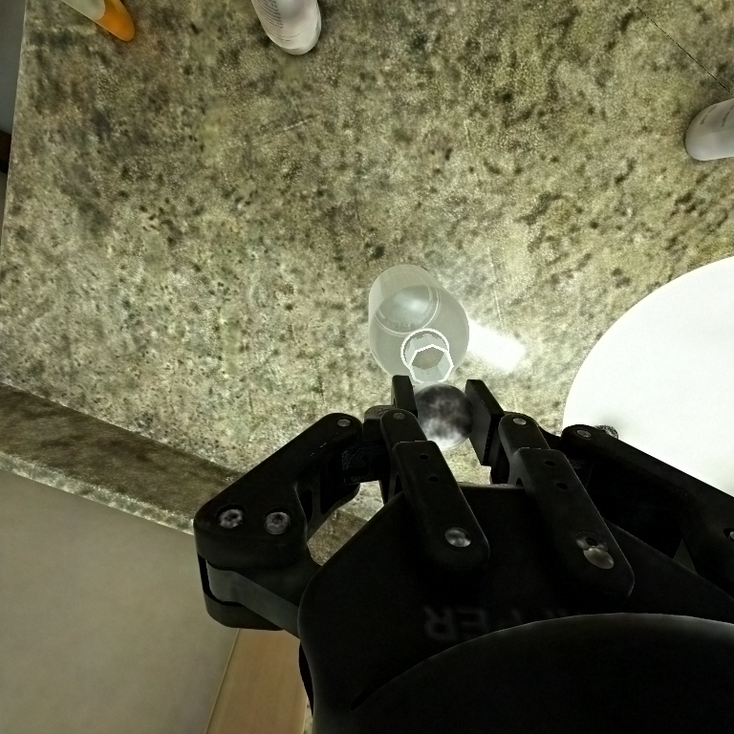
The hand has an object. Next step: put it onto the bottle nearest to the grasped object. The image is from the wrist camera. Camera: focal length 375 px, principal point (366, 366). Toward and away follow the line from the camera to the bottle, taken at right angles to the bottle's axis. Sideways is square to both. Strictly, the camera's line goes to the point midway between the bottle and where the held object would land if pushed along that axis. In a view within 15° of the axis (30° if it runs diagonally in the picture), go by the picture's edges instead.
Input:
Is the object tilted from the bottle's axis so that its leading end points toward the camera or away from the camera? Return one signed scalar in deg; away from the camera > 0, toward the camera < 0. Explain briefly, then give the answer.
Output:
Leading end at (432, 411)
20 mm back along its center line: (440, 417)
If it were straight, that would be at (439, 434)
The difference has a component of 13.5 px toward the camera
At about 2.07 px/mm, that's 13.5 / 2.07 = 6.5 mm
Its rear end leans asin(6.5 / 20) = 19° that way, so its leading end points away from the camera
Answer: 19
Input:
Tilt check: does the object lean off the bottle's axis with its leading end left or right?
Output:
left
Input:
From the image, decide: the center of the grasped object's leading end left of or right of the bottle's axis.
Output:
left
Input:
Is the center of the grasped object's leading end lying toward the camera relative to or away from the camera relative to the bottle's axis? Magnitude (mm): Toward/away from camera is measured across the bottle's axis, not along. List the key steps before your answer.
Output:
Leading end at (432, 411), bottle at (430, 365)
Gap along the axis ≈ 22.1 mm
Pushed straight on, it lands at (426, 391)
Its miss has a component of 22.6 px away from the camera
Scale that way ≈ 1.76 px/mm
Offset = 22.6 / 1.76 = 12.8 mm
Answer: 12.8 mm away
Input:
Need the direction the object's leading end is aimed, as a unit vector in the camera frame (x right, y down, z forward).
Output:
[0.00, -0.01, 1.00]
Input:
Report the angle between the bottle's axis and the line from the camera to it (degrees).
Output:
23
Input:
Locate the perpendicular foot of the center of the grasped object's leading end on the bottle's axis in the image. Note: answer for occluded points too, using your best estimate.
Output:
(437, 383)
